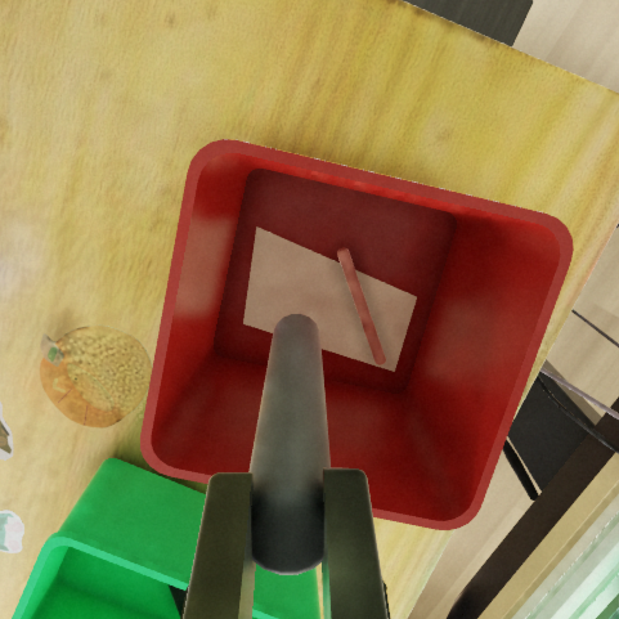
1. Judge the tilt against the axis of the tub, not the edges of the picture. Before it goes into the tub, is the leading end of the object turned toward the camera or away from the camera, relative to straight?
away
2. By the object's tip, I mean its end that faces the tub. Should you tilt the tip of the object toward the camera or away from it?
toward
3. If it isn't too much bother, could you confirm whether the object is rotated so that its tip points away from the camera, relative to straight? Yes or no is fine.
Yes
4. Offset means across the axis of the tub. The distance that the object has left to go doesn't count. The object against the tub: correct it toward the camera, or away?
away
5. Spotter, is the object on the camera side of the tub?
Yes
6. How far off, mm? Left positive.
16.9 mm
